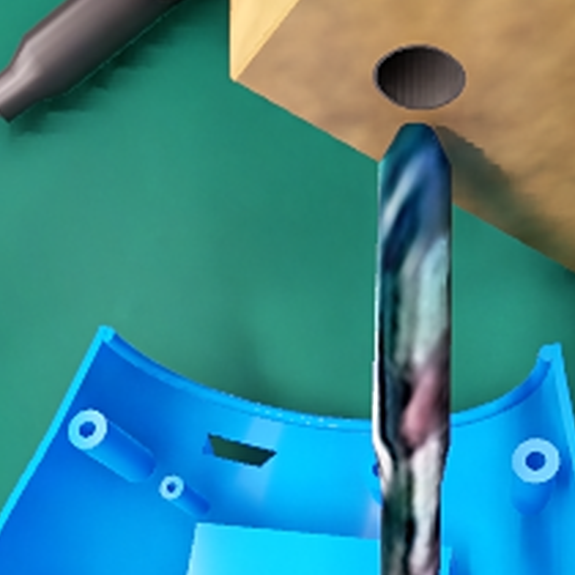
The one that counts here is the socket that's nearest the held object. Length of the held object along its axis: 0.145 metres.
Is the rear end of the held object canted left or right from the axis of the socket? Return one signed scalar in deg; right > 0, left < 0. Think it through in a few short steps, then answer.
Leading end at x=416, y=131
50 mm back along its center line: x=411, y=438
If it were straight, that would be at x=417, y=434
The difference has a component of 5.8 px left
At about 6.08 px/mm, that's 5.8 / 6.08 = 1.0 mm
Its rear end leans asin(1.0 / 50) = 1° that way, so its leading end points right
=> -1
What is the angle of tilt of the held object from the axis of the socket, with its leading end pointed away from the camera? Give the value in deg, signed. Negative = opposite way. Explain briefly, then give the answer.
If it were straight, the held object would be seen about 54° from end-on
It's seen about 57° from end-on
Its rear end leans 57 - 54 = 3° farther from the camera, so its leading end points closer to the camera
=> -3
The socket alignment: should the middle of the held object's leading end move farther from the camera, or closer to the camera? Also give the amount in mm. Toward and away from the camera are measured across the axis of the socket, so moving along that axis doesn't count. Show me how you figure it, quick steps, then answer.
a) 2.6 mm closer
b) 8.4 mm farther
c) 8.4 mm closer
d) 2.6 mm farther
Leading end at x=416, y=131, socket at x=419, y=79
Gap along the axis ≈ 1.9 mm
Pushed straight in, it lands at x=416, y=119
Its miss has a component of 40.3 px farther from the camera
Scale that way ≈ 4.82 px/mm
Offset = 40.3 / 4.82 = 8.4 mm
=> c
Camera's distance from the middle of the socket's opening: 12.9 cm
